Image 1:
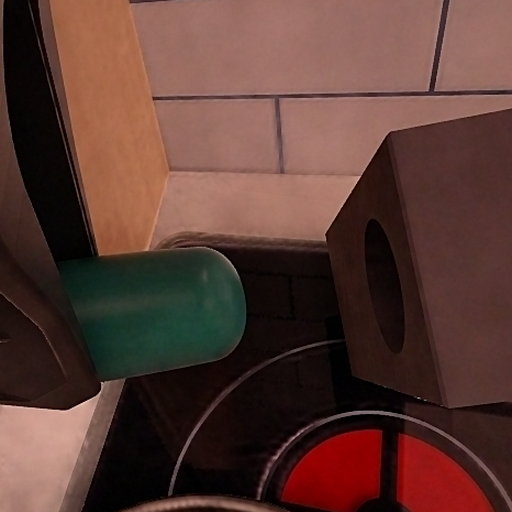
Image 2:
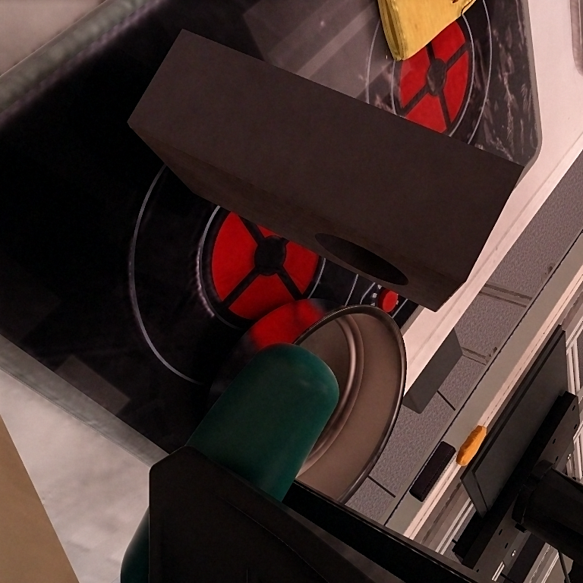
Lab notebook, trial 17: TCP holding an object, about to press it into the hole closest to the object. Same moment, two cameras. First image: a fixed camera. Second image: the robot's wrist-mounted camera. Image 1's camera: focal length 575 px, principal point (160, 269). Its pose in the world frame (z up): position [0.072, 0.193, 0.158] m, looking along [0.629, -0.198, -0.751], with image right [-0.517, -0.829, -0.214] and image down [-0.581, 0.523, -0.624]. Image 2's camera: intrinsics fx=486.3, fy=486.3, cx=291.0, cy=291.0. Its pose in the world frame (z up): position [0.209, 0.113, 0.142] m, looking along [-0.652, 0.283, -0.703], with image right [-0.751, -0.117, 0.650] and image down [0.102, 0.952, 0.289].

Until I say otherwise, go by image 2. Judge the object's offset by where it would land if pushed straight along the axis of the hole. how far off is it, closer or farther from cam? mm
closer, 1.9 mm

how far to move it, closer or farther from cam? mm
farther, 1.9 mm

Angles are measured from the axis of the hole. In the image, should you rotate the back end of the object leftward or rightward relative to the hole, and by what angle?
Rightward, 3°
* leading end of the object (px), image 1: (244, 297)
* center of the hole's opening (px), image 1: (382, 286)
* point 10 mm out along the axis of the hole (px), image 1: (328, 294)
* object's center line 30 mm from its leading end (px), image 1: (99, 319)
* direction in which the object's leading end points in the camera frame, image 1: [0.97, -0.16, -0.20]
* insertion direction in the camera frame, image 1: [0.98, -0.16, -0.14]
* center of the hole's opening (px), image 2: (360, 259)
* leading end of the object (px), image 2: (311, 352)
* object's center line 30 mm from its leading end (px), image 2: (245, 462)
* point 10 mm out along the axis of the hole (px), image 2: (341, 295)
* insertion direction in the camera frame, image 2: [0.48, -0.88, 0.08]
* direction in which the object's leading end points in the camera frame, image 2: [0.52, -0.85, 0.08]
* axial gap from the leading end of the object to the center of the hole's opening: 0.0258 m
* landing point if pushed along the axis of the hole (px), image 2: (361, 258)
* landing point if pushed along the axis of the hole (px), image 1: (381, 276)

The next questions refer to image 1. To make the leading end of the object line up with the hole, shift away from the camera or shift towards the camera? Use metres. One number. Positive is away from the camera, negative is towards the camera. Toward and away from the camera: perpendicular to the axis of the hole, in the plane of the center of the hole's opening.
0.0001

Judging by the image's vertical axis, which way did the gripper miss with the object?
Up

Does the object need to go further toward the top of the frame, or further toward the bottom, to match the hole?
Further toward the bottom
